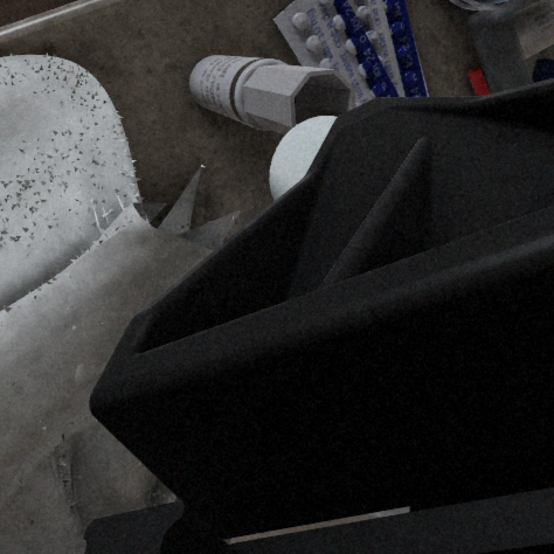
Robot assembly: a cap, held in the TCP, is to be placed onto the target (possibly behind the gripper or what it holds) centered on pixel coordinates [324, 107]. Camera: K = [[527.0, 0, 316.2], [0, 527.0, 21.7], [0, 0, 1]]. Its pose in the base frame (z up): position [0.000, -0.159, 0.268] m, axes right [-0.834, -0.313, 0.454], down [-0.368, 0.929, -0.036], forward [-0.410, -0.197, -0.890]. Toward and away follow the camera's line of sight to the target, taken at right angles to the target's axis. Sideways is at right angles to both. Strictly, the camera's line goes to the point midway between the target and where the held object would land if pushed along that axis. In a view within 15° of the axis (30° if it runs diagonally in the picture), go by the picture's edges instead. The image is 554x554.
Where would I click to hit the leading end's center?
(319, 170)

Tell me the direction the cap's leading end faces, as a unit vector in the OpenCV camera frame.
[-0.43, 0.03, 0.90]

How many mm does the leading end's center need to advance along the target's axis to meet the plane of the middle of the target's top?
20.3 mm

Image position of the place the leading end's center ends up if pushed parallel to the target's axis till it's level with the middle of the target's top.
(288, 156)

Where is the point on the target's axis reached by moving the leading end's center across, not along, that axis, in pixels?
(358, 114)

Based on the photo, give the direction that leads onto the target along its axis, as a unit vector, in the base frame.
[0.00, 0.00, -1.00]

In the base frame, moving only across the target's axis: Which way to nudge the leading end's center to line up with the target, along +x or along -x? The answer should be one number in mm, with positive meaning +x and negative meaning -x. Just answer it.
-6.6

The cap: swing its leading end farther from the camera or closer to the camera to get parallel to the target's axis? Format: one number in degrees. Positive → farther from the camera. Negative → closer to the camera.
-1

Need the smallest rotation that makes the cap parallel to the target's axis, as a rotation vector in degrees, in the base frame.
[1, -1, 0]

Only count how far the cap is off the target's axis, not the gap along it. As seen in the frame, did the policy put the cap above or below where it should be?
Below

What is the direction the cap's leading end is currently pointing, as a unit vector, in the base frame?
[-0.02, -0.02, -1.00]

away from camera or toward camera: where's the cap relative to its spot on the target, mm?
toward camera, 6.6 mm

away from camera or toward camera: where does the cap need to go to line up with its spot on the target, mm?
away from camera, 6.6 mm
